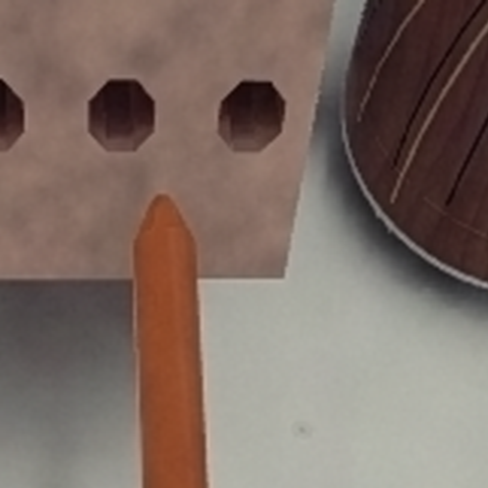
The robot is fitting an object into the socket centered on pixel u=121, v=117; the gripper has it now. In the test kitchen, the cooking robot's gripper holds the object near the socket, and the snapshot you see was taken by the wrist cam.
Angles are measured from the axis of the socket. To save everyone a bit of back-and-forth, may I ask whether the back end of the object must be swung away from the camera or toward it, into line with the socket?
Toward
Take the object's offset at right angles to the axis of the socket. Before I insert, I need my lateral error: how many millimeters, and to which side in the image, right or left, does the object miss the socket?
3.7 mm, right
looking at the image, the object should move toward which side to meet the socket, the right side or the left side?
the left side
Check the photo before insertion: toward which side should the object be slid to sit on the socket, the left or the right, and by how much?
The left, 3.7 mm
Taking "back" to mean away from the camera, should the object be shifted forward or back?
back
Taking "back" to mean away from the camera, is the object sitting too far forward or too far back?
too far forward
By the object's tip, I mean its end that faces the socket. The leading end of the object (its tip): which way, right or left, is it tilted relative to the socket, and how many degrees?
Right, 2°
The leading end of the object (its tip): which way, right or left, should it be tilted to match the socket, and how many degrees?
Left, 2°
